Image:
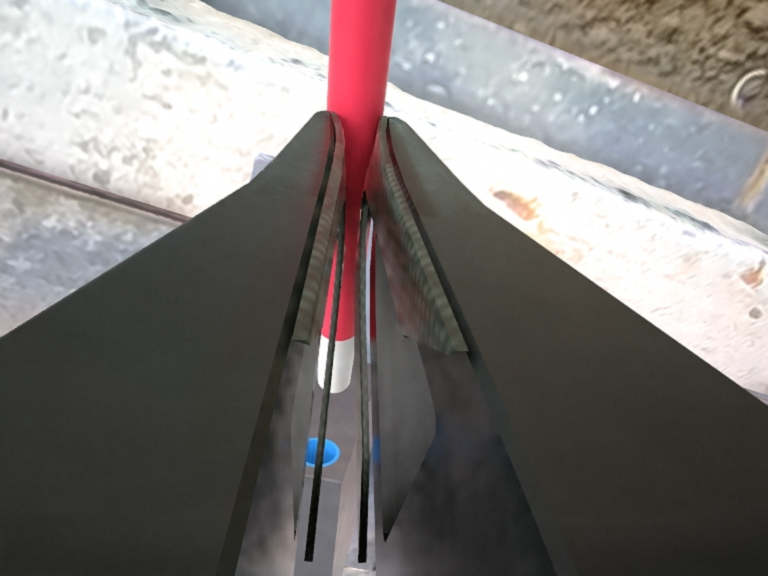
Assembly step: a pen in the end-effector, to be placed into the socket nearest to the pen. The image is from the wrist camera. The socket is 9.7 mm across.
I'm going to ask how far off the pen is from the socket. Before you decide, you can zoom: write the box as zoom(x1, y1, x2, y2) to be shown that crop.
zoom(220, 240, 470, 490)
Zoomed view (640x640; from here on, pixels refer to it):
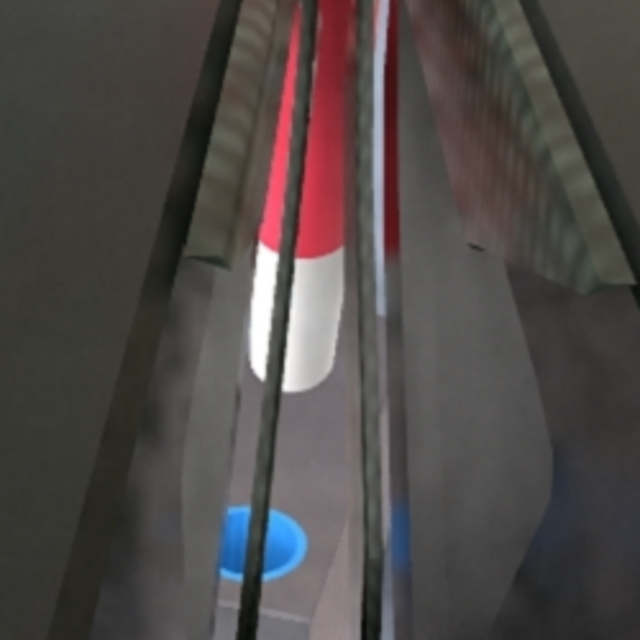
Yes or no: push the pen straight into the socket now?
No. Swing the pen's back end 21° away from the camera, pivoting on its leading end. Move the pen 0.26 cm left and 0.26 cm away from the camera. Then push it straight in.
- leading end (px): [291, 363]
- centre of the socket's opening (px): [249, 542]
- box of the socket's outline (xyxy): [201, 511, 297, 574]
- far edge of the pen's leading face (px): [293, 330]
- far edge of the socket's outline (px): [252, 511]
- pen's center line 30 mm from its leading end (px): [309, 137]
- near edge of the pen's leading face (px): [288, 397]
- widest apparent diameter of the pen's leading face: 83 px
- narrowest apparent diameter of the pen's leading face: 67 px
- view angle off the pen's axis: 37°
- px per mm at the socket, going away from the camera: 6.4
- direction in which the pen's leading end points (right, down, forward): [-0.11, 0.72, 0.68]
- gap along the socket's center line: 2.34 cm
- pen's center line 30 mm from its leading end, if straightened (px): [317, 67]
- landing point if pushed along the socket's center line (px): [273, 560]
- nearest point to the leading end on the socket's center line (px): [265, 346]
